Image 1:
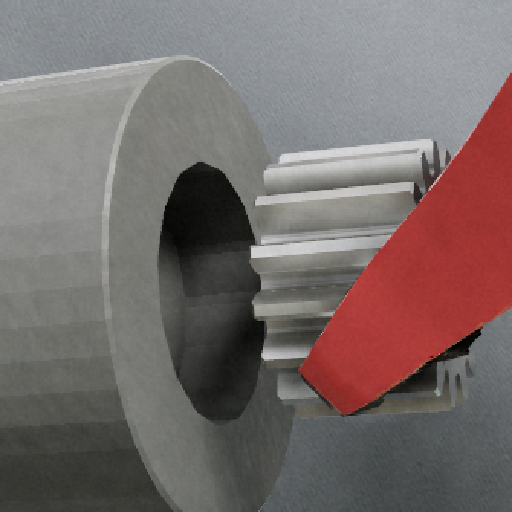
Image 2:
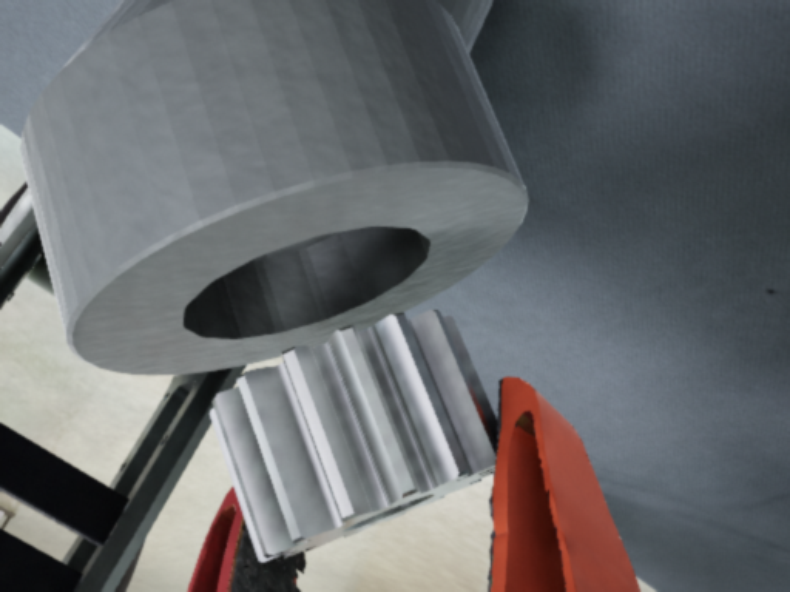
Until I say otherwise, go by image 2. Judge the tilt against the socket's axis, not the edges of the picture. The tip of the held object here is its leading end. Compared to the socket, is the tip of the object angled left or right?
Left.

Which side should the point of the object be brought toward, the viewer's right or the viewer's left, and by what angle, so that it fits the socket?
The viewer's right, 2°

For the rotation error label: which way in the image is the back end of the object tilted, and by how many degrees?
Right, 2°
